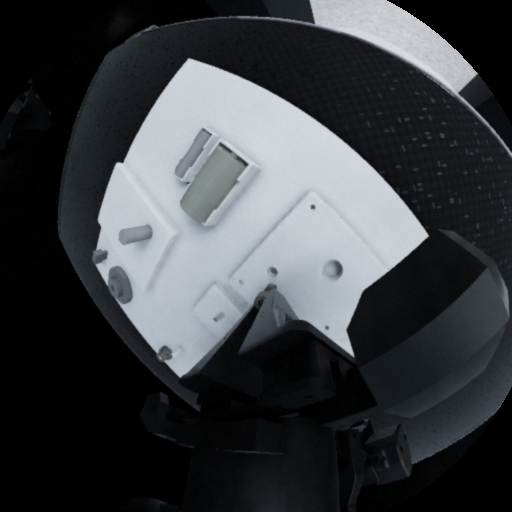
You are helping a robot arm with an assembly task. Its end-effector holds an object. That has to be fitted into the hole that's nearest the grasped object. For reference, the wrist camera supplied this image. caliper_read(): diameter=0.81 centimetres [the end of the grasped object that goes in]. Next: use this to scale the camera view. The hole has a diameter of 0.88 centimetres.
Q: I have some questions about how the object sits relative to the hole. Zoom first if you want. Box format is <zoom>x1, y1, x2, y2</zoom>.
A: <zoom>240, 220, 340, 320</zoom>
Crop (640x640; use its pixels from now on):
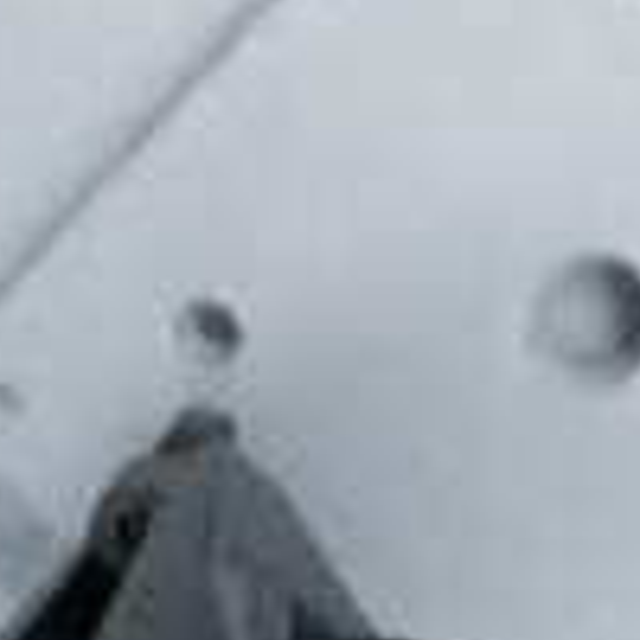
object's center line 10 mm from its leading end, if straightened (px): (180, 462)
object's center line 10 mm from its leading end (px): (186, 465)
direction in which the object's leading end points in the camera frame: [0.29, -0.26, 0.92]
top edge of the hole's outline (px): (207, 302)
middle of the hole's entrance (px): (206, 335)
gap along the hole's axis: 9 mm

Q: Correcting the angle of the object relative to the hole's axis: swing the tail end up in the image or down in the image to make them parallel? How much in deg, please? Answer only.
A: up, 2 degrees

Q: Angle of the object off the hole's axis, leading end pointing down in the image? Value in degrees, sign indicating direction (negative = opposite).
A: -2

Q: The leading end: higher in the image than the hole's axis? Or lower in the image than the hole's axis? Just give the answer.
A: lower

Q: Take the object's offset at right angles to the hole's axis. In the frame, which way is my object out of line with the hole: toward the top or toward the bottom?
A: bottom
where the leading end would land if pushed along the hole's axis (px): (224, 404)

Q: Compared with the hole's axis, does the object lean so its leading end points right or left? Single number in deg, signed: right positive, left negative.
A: -4
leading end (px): (204, 431)
